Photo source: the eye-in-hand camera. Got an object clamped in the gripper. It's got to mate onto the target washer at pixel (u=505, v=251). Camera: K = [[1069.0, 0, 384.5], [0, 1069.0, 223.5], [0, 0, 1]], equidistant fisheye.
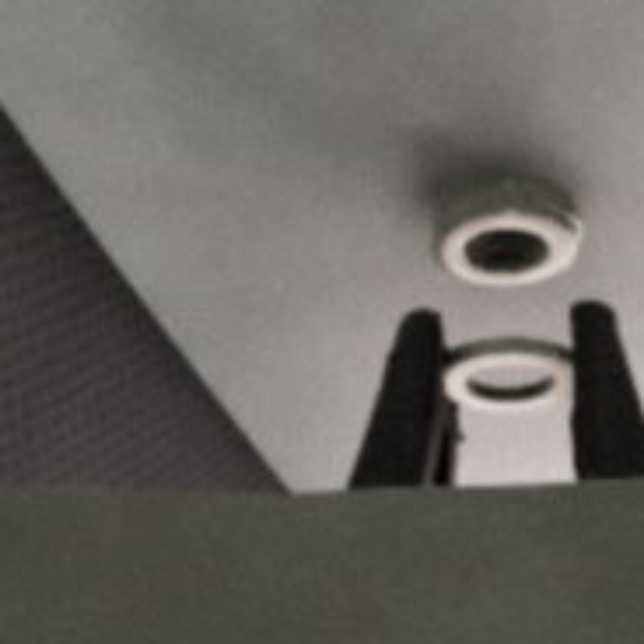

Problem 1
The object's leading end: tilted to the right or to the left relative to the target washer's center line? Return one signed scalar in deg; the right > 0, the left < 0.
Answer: 0
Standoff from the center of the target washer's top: 15.0 mm
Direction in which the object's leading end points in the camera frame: [0.04, -0.85, 0.53]
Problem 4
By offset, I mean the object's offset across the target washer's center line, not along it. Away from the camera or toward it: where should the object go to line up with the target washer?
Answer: Toward it
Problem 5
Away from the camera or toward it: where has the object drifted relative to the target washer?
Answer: Away from it
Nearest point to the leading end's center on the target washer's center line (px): [508, 355]
